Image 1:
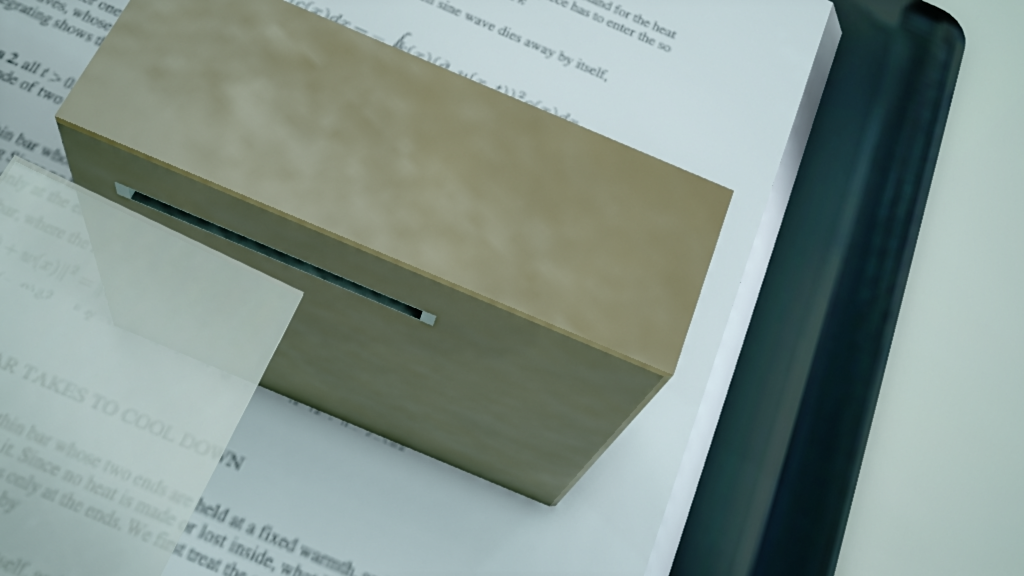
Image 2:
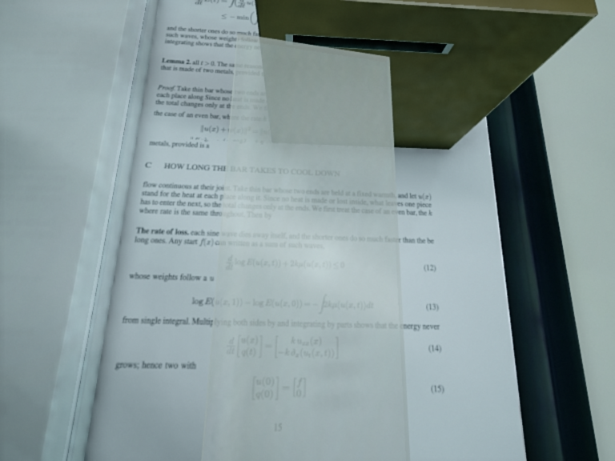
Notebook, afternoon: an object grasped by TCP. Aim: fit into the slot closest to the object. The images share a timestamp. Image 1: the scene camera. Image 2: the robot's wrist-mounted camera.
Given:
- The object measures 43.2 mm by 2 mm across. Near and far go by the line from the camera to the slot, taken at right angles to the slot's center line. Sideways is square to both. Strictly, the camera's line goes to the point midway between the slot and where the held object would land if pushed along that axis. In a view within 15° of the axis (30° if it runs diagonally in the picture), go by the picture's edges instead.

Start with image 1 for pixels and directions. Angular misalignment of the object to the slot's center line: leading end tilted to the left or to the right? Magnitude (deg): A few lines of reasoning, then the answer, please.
Leading end at [161, 227]
30 mm back along its center line: [50, 415]
If it were straight, that would be at [52, 417]
The difference has a component of 2.0 px to the left
At about 8.1 px/mm, that's 2.0 / 8.1 = 0.2 mm
Its tail end leans asin(0.2 / 30) = 0° that way
Answer: 0°
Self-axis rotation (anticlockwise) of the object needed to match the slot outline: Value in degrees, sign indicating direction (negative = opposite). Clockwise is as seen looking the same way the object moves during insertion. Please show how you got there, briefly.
Across its leading end, its midline runs from [15, 158] to [302, 294]
Matched to the slot, that would run from [17, 166] to [304, 288]
So it's rolled about 6° clockwise
Answer: 6
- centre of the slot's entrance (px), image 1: [275, 254]
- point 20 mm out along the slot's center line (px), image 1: [212, 376]
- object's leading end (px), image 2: [315, 48]
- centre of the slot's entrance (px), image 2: [369, 44]
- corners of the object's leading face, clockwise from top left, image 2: [237, 33], [389, 57], [386, 62], [237, 39]
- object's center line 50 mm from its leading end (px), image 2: [313, 219]
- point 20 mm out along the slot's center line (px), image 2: [371, 105]
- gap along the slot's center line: 3.3 mm
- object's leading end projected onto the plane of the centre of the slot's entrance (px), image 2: [315, 38]
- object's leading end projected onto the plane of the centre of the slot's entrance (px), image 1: [172, 208]
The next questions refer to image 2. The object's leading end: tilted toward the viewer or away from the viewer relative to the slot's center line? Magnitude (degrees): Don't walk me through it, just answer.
away, 1°
